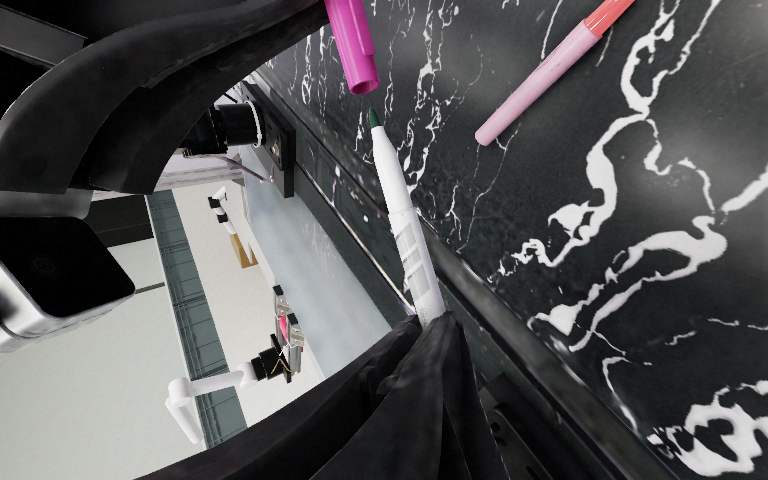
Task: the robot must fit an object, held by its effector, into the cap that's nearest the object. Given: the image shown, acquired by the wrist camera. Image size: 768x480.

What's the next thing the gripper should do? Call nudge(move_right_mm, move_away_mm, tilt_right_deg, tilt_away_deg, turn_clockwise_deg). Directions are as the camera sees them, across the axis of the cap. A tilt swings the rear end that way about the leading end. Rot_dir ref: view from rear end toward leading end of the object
nudge(0.0, 3.4, -1, -1, 0)
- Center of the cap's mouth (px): (365, 87)
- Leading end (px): (370, 108)
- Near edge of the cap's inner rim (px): (363, 82)
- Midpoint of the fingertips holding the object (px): (426, 309)
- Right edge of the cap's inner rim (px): (378, 83)
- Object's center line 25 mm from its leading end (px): (392, 179)
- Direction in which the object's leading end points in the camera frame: [-0.29, -0.95, -0.10]
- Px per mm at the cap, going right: 2.9
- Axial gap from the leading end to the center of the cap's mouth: 8 mm
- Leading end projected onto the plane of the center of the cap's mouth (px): (364, 83)
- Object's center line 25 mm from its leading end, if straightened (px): (390, 180)
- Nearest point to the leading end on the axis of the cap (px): (371, 111)
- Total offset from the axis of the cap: 3 mm
